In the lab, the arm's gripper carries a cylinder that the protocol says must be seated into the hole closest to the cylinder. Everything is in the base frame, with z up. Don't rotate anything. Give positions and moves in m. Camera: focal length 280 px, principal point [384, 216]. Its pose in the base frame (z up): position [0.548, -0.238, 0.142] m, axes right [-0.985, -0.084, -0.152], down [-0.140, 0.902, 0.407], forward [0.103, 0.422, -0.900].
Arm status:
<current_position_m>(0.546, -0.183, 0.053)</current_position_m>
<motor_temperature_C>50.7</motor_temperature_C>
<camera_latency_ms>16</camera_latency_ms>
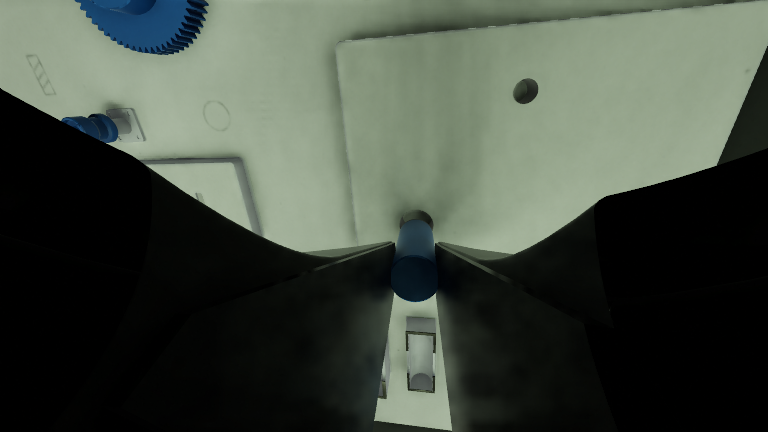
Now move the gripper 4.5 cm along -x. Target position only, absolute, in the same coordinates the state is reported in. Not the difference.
(0.501, -0.183, 0.053)
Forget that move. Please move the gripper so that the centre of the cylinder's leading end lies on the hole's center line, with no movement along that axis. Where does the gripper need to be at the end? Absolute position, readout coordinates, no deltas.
(0.546, -0.185, 0.053)
